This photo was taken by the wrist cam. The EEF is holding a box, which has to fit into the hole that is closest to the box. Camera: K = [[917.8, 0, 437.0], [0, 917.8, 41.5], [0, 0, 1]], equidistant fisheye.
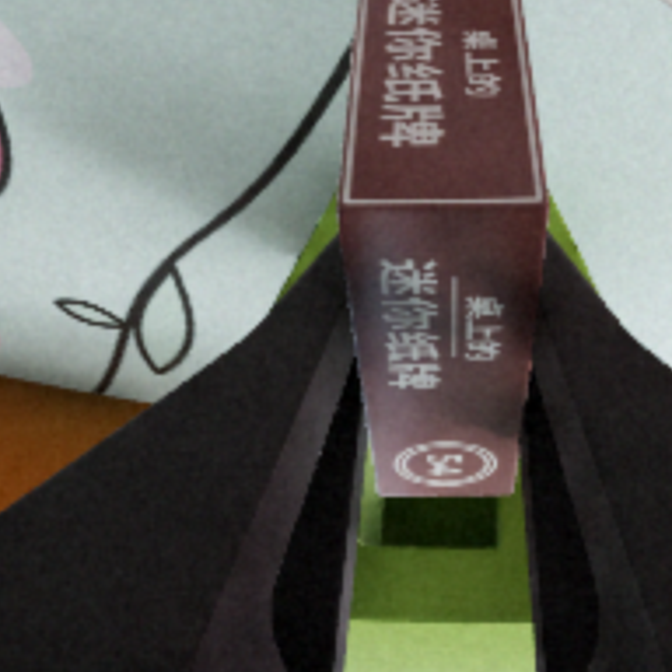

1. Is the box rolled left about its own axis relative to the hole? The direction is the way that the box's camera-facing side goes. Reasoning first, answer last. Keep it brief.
Across its leading end, its midline runs from (381, 377) to (506, 375)
Matched to the hole, that would run from (381, 375) to (506, 377)
So it's rolled about 2° right
So: no
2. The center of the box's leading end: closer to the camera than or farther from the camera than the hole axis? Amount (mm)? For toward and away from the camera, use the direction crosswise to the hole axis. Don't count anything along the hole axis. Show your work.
Leading end at (444, 377), hole at (433, 432)
Gap along the axis ≈ 26.1 mm
Pushed straight in, it lands at (447, 456)
Its miss has a component of 24.6 px closer to the camera
Scale that way ≈ 4.84 px/mm
Offset = 24.6 / 4.84 = 5.1 mm
So: closer, 5.1 mm
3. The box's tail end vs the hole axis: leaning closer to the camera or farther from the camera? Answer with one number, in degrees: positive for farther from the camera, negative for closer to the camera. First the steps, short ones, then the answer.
Leading end at (444, 377)
50 mm back along its center line: (441, 141)
If it were straight, that would be at (433, 135)
The difference has a component of 7.2 px closer to the camera
At about 5.94 px/mm, that's 7.2 / 5.94 = 1.2 mm
Its tail end leans asin(1.2 / 50) = 1° that way, so its leading end points farther from the camera
So: -1
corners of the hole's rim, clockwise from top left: (376, 330), (498, 330), (502, 548), (358, 545)
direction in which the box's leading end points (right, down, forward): [0.01, 0.79, 0.61]
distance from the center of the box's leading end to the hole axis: 5.5 mm
